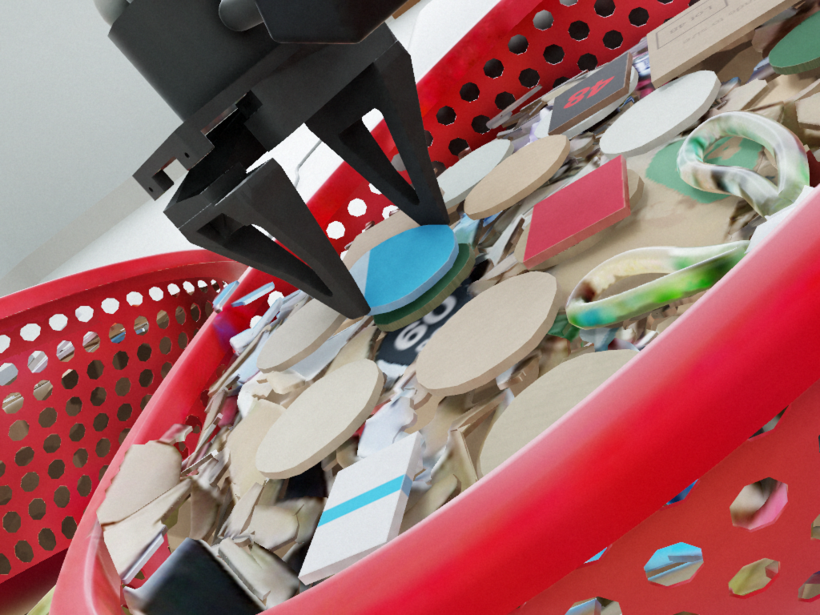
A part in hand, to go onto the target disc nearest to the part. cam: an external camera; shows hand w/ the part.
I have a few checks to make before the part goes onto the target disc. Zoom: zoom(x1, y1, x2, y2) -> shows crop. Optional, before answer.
zoom(310, 160, 520, 370)
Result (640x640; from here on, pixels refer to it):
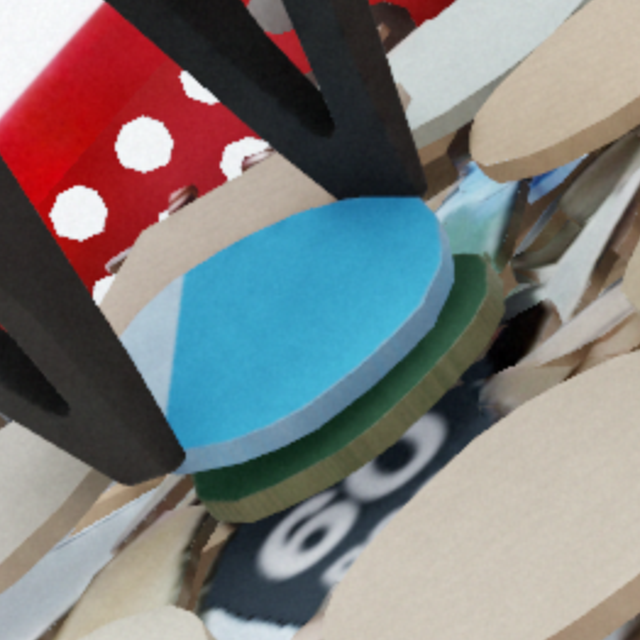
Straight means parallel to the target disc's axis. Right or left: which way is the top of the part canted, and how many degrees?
Right, 7 degrees
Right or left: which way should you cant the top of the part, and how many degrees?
Left, 7 degrees
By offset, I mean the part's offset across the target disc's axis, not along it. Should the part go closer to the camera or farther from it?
Closer
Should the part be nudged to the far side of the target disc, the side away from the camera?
No
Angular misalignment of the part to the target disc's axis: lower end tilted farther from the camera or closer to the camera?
Farther
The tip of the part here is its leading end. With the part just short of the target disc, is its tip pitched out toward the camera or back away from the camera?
Back away from the camera
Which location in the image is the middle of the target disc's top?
(334, 376)
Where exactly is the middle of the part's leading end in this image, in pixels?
(277, 338)
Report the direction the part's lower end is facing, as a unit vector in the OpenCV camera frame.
[0.45, 0.75, 0.48]
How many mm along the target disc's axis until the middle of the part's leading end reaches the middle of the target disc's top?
7 mm
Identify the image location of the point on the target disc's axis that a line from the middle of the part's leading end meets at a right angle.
(305, 341)
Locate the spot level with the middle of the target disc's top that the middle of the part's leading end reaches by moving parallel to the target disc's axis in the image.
(305, 374)
